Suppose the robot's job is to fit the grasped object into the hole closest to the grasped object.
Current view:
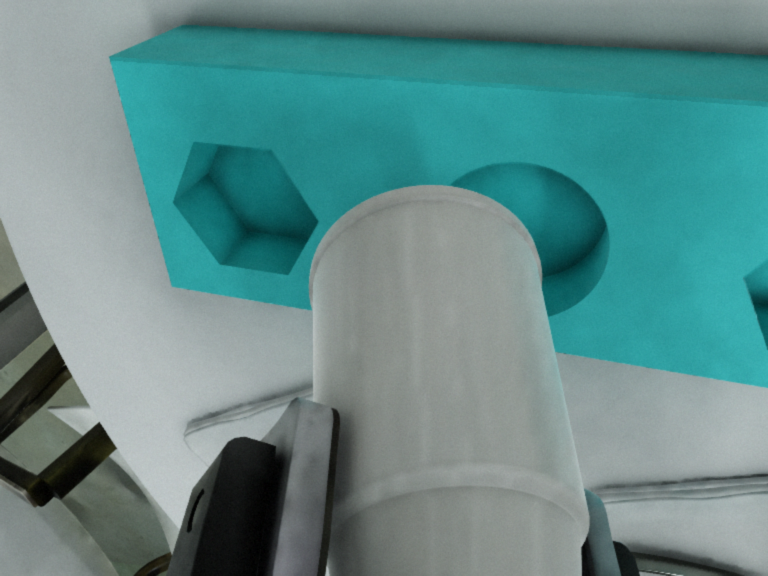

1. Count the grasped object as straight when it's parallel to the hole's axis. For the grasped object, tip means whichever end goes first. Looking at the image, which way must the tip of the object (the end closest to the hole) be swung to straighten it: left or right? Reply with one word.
right
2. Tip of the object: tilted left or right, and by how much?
Left by 18°
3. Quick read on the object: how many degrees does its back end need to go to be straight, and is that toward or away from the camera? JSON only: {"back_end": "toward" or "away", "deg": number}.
{"back_end": "toward", "deg": 2}
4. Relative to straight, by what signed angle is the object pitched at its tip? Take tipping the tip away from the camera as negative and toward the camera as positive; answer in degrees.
+2°
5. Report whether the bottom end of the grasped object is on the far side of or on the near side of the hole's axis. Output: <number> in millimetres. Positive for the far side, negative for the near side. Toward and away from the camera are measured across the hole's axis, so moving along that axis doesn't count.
-11
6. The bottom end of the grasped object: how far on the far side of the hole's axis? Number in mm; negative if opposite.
-11
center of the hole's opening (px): (513, 247)
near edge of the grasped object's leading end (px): (450, 185)
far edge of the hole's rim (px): (489, 315)
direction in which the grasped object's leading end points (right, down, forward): [-0.02, -0.65, 0.76]
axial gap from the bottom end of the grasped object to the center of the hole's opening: 40 mm
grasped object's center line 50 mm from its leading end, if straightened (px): (337, 493)
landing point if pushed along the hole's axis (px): (461, 193)
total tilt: 18°
